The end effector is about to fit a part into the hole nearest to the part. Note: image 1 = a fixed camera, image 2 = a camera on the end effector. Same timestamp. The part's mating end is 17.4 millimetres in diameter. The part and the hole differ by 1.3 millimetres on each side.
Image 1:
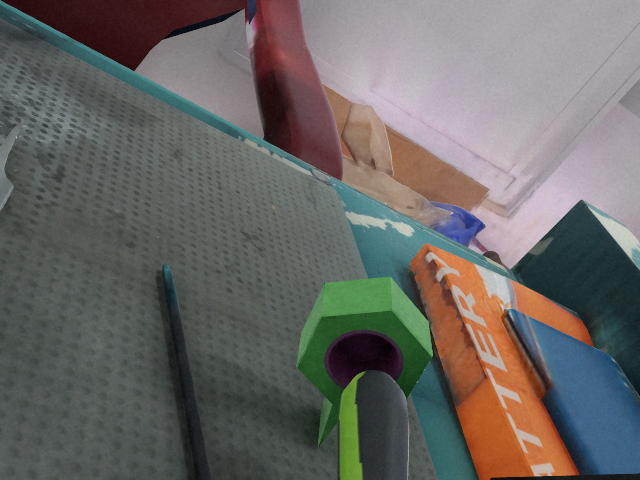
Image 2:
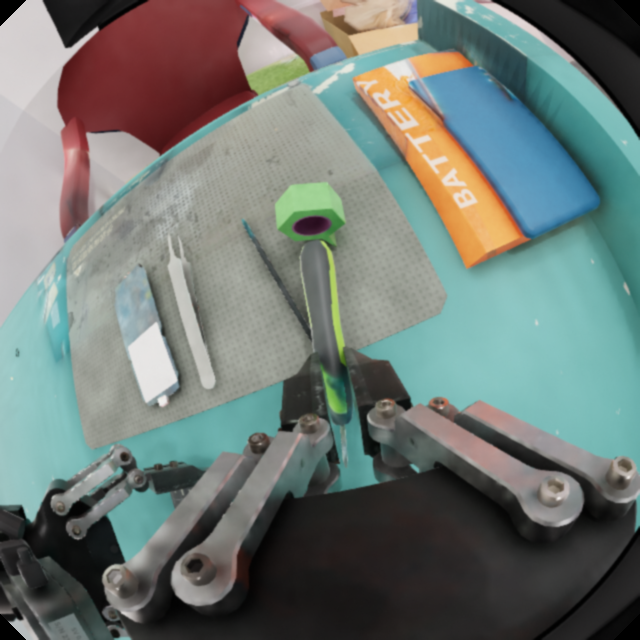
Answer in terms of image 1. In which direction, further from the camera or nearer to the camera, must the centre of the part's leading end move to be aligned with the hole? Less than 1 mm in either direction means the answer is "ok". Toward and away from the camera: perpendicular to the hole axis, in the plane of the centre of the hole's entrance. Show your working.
Image 1: leading end at [373, 385], hole at [363, 362]
Image 2: leading end at [314, 243], hole at [311, 226]
Let g be the gap along the axis, d the offset away from image 1's camera, and s the offset to the right in image 1
s ≈ 2.5 mm
In image 1 it looks 6.0 mm out along the axis: 0.61 g + 0.8 d - 0.01 s = 6.0
In image 2 it looks 9.6 mm out along the axis: 0.87 g + 0.34 d - 0.37 s = 9.6
Solving: g = 13.0 mm, d = -2.4 mm
Final answer: further
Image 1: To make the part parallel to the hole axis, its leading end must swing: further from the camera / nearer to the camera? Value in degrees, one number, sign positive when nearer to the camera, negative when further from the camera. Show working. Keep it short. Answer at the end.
Leading end at [373, 385]
20 mm back along its center line: [373, 440]
If it were straight, that would be at [373, 439]
The difference has a component of 0.6 px further from the camera
At about 3.17 px/mm, that's 0.6 / 3.17 = 0.2 mm
Its rear end leans asin(0.2 / 20) = 1° that way, so its leading end points nearer to the camera
Final answer: -1
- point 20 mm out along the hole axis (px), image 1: [363, 410]
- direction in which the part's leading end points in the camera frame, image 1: [0.06, -0.47, 0.88]
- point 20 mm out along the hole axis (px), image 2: [316, 258]
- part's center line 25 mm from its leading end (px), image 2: [320, 288]
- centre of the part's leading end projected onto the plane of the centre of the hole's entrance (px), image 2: [311, 223]
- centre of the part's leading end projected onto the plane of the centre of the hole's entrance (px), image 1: [372, 355]
